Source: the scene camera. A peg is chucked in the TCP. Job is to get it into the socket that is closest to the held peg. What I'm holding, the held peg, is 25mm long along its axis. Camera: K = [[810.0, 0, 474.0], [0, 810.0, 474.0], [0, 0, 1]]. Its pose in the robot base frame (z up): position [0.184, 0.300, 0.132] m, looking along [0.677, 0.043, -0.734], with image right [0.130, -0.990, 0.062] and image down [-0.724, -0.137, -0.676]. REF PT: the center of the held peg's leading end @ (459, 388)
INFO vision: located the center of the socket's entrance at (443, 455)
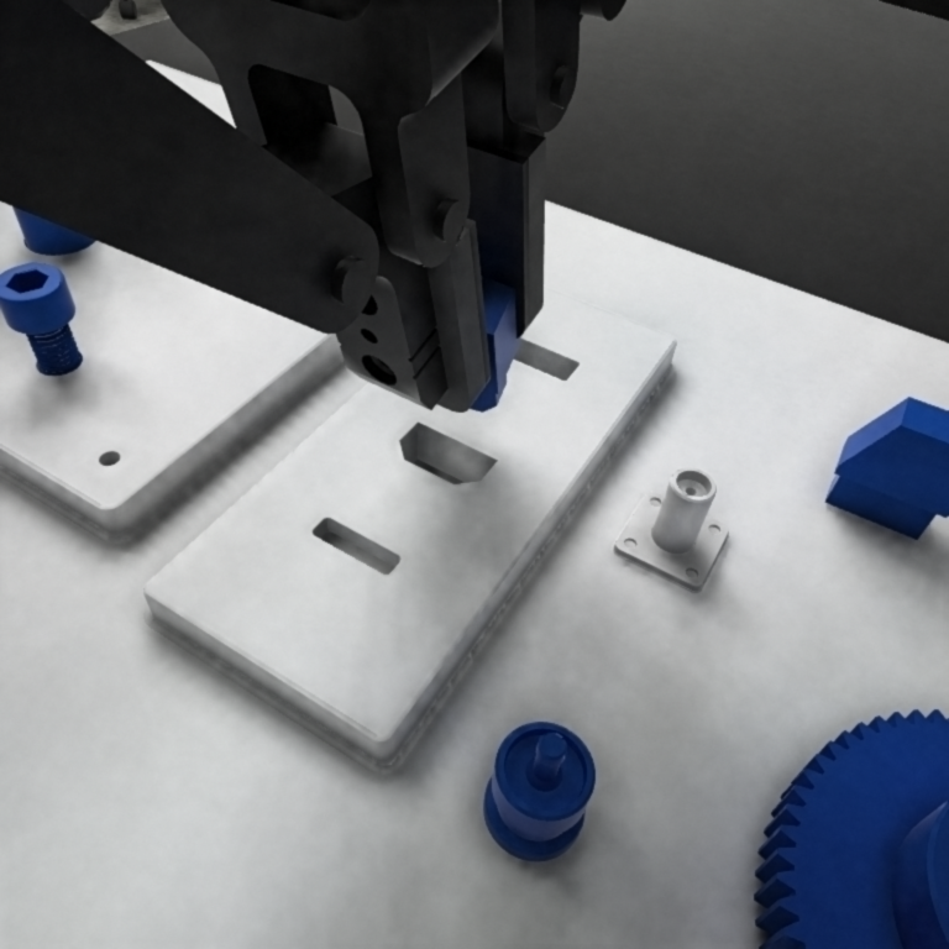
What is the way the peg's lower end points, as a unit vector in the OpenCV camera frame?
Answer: [0.07, 0.52, 0.85]
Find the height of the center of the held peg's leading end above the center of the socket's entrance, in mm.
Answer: 11 mm
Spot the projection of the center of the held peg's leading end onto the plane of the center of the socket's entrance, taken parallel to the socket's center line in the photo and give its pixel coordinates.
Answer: (456, 428)
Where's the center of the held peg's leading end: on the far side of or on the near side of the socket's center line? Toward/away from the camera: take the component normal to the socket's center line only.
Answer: Far side
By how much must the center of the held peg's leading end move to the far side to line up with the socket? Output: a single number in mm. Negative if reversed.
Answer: -8
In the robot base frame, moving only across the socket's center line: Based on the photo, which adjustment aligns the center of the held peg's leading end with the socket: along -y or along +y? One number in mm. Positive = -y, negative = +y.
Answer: -1
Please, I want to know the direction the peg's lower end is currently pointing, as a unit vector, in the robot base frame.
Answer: [0.21, -0.10, -0.97]
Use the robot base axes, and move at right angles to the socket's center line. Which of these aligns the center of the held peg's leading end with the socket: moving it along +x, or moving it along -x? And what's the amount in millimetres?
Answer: -x, 8 mm
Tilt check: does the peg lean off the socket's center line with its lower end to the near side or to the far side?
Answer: Far side
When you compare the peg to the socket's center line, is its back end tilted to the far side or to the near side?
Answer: Near side
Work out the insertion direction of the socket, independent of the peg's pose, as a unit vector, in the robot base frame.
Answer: [0.00, 0.00, -1.00]
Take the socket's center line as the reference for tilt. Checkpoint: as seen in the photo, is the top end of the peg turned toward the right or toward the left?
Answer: left
